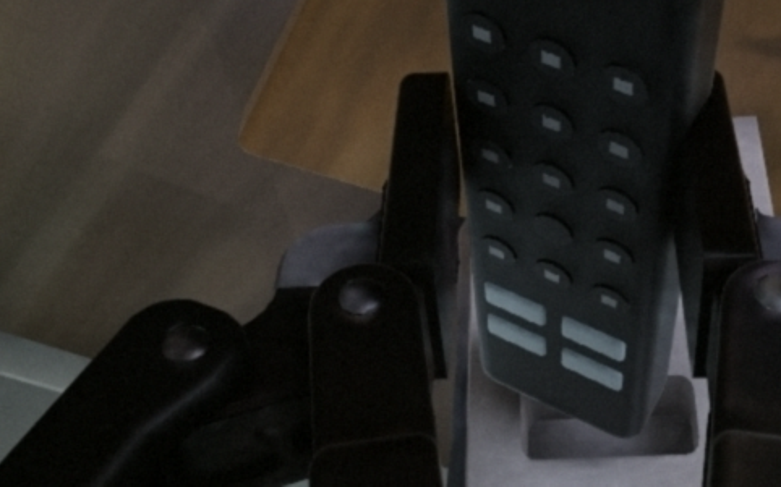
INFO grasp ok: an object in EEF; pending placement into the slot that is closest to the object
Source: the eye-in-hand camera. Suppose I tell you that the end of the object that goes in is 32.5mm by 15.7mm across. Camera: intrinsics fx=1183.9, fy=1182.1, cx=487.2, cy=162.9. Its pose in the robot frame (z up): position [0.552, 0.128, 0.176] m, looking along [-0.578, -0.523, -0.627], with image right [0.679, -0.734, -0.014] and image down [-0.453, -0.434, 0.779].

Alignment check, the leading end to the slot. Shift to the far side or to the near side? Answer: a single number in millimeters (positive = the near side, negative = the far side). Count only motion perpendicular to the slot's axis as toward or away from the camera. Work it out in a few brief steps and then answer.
Leading end at (573, 381), slot at (608, 416)
Gap along the axis ≈ 8.0 mm
Pushed straight in, it lands at (575, 401)
Its miss has a component of 17.3 px to the far side
Scale that way ≈ 4.78 px/mm
Offset = 17.3 / 4.78 = 3.6 mm
=> 3.6
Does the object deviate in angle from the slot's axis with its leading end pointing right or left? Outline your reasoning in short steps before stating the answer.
Leading end at (573, 381)
50 mm back along its center line: (578, 225)
If it were straight, that would be at (556, 225)
The difference has a component of 21.7 px right
At about 6.54 px/mm, that's 21.7 / 6.54 = 3.3 mm
Its tail end leans asin(3.3 / 50) = 4° that way, so its leading end points left
=> Left
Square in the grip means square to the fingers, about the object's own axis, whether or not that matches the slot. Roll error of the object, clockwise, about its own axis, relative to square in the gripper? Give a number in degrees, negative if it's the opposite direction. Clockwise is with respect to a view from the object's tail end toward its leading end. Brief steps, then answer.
Across its leading end, its midline runs from (504, 349) to (646, 414)
Square in the fingers, that would run from (494, 381) to (653, 381)
So it's rolled about 27° clockwise
=> 27
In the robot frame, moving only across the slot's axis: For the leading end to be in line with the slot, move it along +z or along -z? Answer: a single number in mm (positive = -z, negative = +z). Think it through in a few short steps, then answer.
Move right ≈ 5.8 mm, along [0.75, -0.66, -0.04]
Move to the far side ≈ -3.6 mm, along [-0.03, 0.02, -1.00]
z: 5.8 × -0.04 + -3.6 × -1.0 = 3.4 mm
=> -3.4
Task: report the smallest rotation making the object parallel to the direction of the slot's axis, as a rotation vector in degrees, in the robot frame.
[0, 0, 4]
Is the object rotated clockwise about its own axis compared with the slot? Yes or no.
Yes
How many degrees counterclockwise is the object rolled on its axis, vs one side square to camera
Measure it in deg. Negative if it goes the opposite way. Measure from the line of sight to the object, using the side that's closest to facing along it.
-24
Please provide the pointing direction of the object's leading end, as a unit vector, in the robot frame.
[-0.71, -0.71, 0.00]
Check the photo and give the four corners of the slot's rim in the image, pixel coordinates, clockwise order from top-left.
(520, 381), (692, 374), (701, 453), (521, 460)
